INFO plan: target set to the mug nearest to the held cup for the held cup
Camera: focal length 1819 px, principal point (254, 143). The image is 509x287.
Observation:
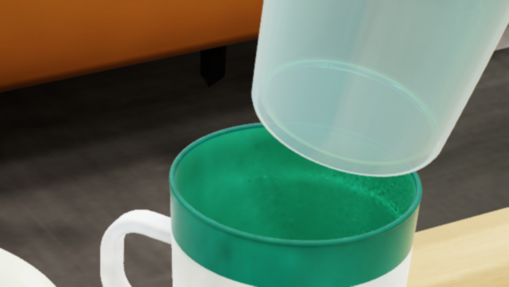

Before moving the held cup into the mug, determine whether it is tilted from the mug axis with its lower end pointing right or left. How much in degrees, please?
left, 12°

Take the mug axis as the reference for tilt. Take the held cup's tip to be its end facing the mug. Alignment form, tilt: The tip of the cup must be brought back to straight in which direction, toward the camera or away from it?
The tip must be brought back 6° toward the camera.

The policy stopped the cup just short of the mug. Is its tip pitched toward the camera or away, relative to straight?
Its tip is pitched away from the camera.

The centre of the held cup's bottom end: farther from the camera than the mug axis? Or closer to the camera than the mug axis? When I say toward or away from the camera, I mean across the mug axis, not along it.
closer

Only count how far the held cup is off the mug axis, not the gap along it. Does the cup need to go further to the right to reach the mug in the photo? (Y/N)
N

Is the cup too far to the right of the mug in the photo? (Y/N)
Y
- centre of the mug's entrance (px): (295, 178)
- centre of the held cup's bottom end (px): (346, 119)
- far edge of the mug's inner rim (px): (300, 124)
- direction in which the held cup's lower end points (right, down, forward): [-0.24, 0.80, 0.54]

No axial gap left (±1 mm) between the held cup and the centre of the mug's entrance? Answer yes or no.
no
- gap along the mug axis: 0.0290 m
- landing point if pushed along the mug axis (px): (339, 209)
